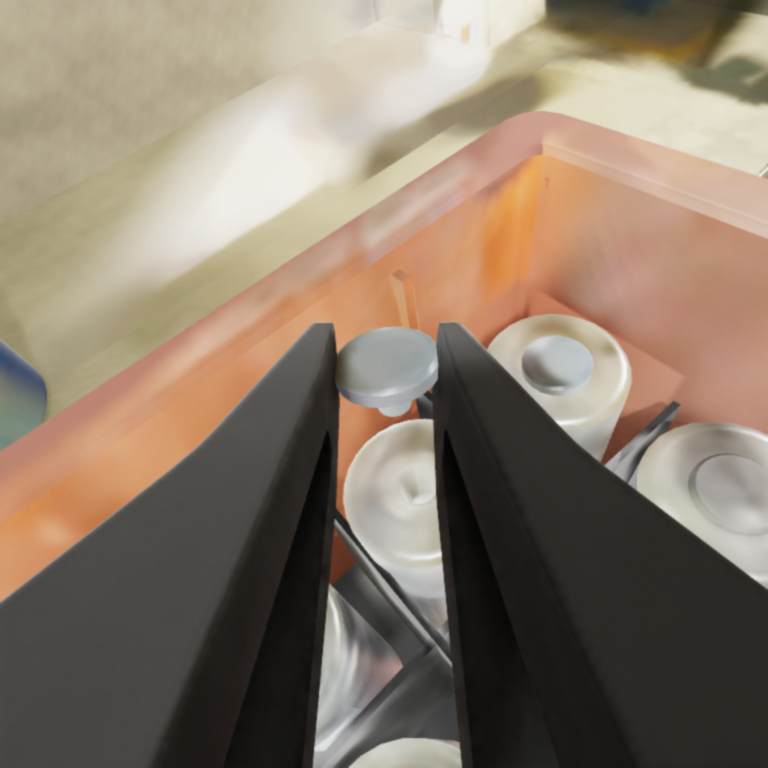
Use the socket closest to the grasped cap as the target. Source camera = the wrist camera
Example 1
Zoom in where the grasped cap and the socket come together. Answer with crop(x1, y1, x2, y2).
crop(280, 300, 540, 560)
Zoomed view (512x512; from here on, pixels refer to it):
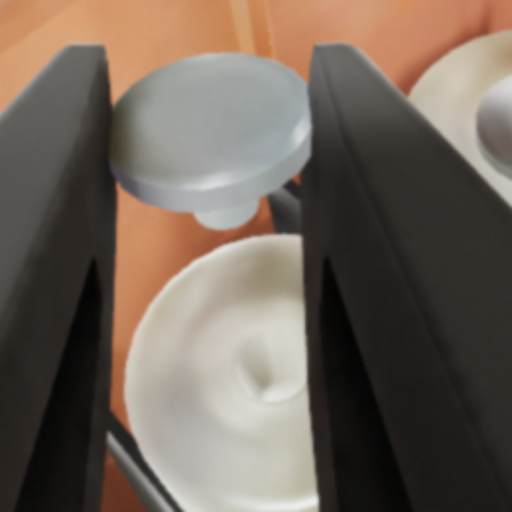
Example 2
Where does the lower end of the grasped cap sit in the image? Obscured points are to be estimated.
[226, 206]
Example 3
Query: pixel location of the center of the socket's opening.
[272, 363]
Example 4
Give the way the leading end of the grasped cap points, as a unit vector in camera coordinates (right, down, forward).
[0.16, 0.75, 0.65]
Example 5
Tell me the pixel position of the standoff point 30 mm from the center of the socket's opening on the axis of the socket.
[232, 214]
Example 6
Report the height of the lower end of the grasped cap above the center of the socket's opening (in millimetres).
34.0 mm
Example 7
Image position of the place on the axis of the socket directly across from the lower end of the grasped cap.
[225, 187]
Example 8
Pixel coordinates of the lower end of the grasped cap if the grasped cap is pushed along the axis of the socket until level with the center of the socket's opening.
[272, 378]
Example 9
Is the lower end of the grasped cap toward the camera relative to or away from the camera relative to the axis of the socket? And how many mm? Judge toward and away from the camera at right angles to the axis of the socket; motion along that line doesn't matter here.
Toward, 1.7 mm
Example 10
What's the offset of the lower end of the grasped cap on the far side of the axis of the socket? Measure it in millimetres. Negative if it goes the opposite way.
-1.7
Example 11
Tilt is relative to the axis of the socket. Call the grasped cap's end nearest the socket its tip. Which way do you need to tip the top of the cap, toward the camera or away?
toward
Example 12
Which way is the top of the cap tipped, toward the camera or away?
away
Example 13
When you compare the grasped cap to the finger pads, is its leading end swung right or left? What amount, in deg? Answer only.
Right, 9°
